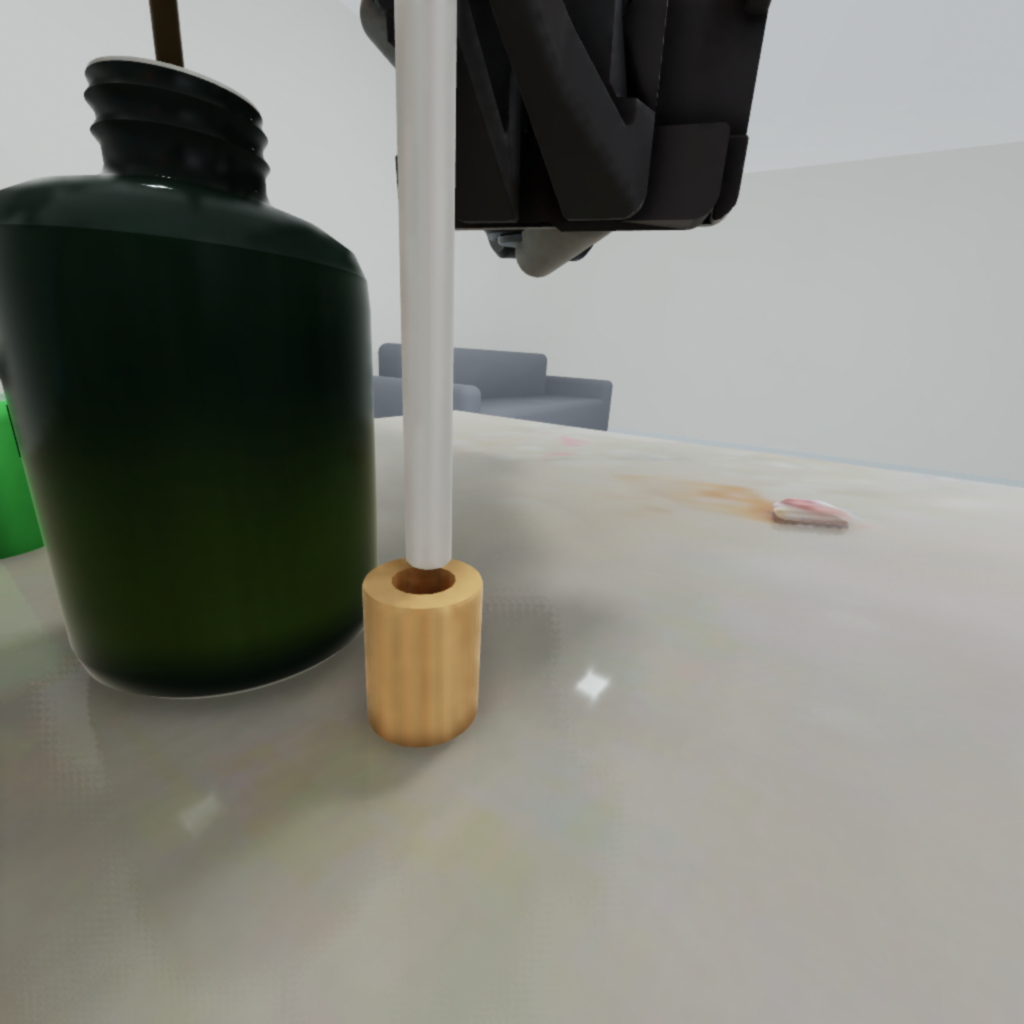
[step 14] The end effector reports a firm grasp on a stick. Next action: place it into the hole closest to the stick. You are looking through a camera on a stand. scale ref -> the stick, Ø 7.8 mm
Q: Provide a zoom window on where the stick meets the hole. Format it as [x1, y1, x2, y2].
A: [320, 380, 550, 610]
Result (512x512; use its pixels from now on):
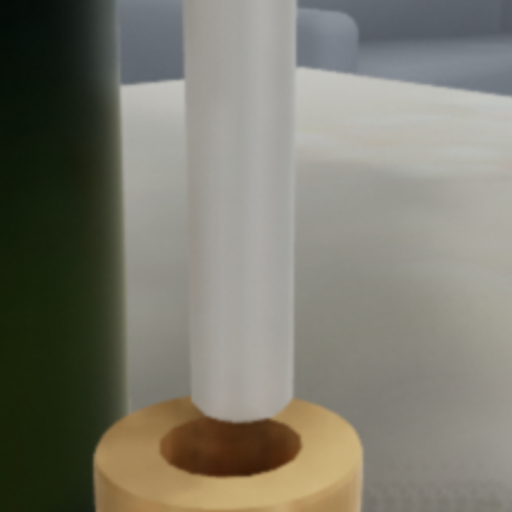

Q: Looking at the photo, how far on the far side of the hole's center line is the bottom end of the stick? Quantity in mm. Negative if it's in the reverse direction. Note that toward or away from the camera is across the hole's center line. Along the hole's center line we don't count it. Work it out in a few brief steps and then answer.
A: Bottom at (242, 404), hole at (231, 444)
Gap along the axis ≈ 2.7 mm
Pushed straight in, it lands at (242, 434)
Its miss has a component of 9.0 px away from the camera
Scale that way ≈ 5.55 px/mm
Offset = 9.0 / 5.55 = 1.6 mm
Answer: 1.6

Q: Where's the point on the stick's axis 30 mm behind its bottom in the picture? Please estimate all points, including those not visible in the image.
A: (239, 16)

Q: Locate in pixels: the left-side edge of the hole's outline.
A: (158, 445)

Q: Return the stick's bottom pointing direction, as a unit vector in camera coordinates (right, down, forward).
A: [-0.05, 0.95, 0.31]

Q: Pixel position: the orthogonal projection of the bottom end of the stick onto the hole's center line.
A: (231, 412)
